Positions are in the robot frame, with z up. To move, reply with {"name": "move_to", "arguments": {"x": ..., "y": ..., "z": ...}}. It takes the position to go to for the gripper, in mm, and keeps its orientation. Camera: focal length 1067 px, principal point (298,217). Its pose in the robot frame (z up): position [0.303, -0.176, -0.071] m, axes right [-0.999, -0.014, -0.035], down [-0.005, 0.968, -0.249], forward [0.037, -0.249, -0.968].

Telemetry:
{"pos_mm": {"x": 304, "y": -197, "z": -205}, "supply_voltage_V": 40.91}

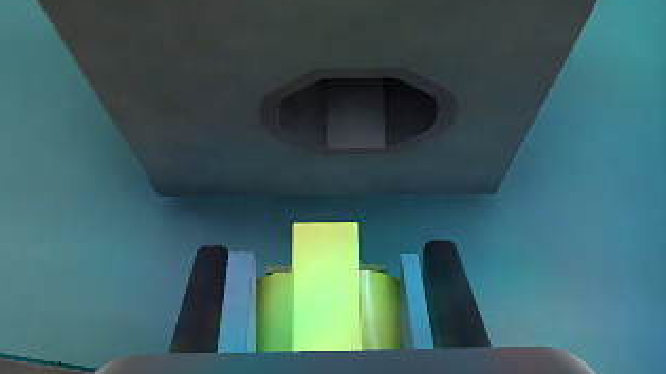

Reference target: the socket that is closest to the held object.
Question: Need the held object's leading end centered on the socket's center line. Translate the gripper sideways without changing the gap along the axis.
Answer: {"name": "move_to", "arguments": {"x": 300, "y": -197, "z": -211}}
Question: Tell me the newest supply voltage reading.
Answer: 40.91 V
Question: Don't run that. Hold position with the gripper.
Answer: {"name": "move_to", "arguments": {"x": 304, "y": -197, "z": -205}}
